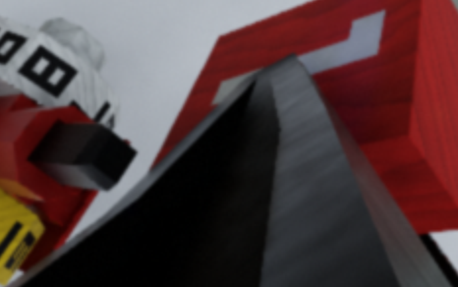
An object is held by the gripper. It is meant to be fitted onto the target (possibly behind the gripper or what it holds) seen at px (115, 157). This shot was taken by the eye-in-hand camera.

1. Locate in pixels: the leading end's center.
(212, 136)

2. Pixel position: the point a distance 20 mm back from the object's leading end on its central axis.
(296, 114)

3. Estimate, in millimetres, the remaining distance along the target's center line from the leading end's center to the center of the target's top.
37.6 mm

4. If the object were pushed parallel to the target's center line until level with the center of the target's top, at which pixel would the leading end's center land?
(115, 134)

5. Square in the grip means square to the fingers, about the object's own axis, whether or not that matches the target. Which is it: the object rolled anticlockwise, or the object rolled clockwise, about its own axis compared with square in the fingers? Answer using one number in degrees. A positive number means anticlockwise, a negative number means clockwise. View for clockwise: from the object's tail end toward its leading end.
1.4

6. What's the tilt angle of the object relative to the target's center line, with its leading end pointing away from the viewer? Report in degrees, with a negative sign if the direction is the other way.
-9.0
